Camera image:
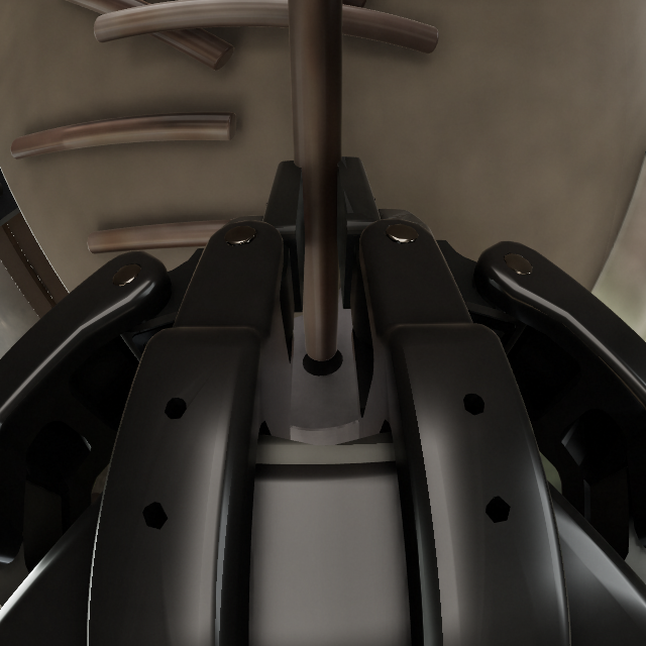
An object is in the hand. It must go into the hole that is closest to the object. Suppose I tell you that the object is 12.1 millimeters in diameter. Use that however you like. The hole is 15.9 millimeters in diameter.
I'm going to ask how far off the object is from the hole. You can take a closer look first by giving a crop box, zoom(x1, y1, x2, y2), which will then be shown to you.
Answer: zoom(260, 240, 410, 390)
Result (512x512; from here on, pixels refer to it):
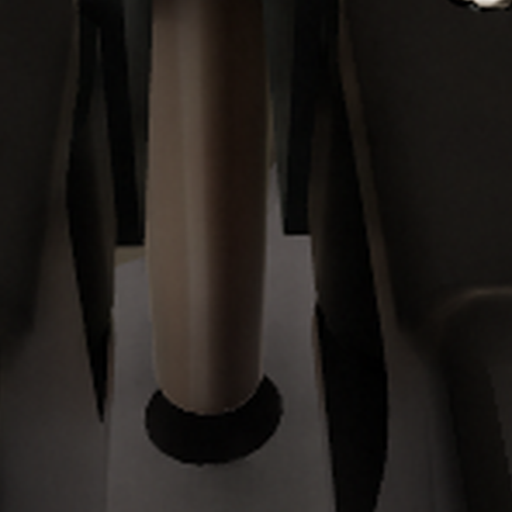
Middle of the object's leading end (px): (208, 376)
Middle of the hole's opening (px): (213, 411)
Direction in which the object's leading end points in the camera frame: [0.01, 0.72, 0.69]
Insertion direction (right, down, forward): [0.13, 0.75, 0.65]
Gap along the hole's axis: 4.2 mm
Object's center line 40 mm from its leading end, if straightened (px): (149, 70)
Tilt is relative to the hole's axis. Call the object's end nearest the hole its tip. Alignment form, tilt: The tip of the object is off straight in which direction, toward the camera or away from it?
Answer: The tip is off straight by 3.6° away from the camera.
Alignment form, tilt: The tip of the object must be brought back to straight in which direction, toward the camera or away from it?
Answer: The tip must be brought back 3.6° toward the camera.
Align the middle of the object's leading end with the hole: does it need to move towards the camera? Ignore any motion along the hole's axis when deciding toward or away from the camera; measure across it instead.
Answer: Yes
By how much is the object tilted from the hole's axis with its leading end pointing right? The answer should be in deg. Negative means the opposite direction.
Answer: -6.6
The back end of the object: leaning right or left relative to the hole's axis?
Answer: Right
